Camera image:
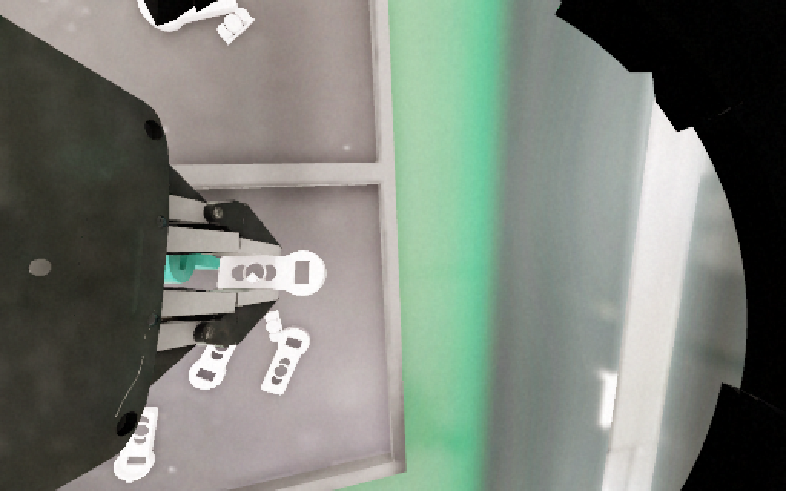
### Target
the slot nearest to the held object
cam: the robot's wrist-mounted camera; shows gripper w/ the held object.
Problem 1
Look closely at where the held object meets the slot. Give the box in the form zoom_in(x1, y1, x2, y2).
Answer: zoom_in(60, 160, 320, 420)
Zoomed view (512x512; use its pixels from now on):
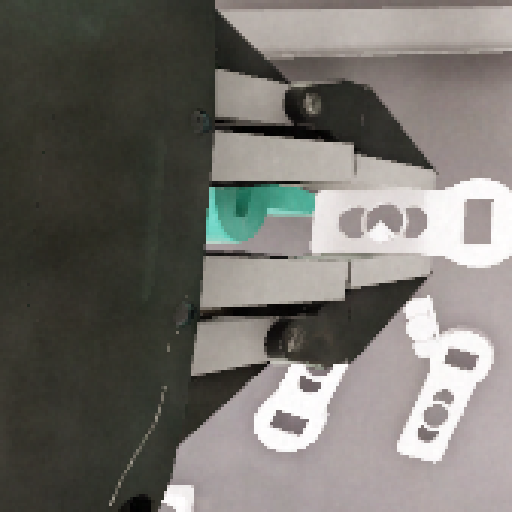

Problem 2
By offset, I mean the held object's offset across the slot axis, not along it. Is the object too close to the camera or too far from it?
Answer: Too close

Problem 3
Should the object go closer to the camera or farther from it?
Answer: Farther

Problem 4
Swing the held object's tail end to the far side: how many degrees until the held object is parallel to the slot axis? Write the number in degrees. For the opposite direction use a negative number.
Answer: 13.0

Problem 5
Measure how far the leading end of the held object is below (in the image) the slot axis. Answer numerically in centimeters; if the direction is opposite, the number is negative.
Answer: 1.11

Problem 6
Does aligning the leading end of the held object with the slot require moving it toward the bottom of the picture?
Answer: no

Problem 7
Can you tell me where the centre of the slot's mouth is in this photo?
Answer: (245, 183)

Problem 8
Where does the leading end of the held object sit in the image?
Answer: (321, 223)

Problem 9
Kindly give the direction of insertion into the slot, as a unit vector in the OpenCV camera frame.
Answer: [-0.98, -0.02, -0.21]

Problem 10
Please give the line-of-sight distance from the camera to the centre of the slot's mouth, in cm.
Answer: 19.9 cm

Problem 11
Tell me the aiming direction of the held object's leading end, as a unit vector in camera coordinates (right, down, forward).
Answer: [-1.00, 0.00, 0.02]

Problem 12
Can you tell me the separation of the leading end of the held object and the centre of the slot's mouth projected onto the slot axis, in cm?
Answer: 2.07

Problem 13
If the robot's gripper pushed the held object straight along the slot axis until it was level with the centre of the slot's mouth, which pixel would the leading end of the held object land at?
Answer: (238, 223)

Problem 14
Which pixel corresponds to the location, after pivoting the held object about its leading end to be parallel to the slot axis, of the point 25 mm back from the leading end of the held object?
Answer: (414, 223)

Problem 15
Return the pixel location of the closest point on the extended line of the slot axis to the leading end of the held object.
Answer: (326, 184)

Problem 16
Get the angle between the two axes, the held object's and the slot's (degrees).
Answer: 13.1
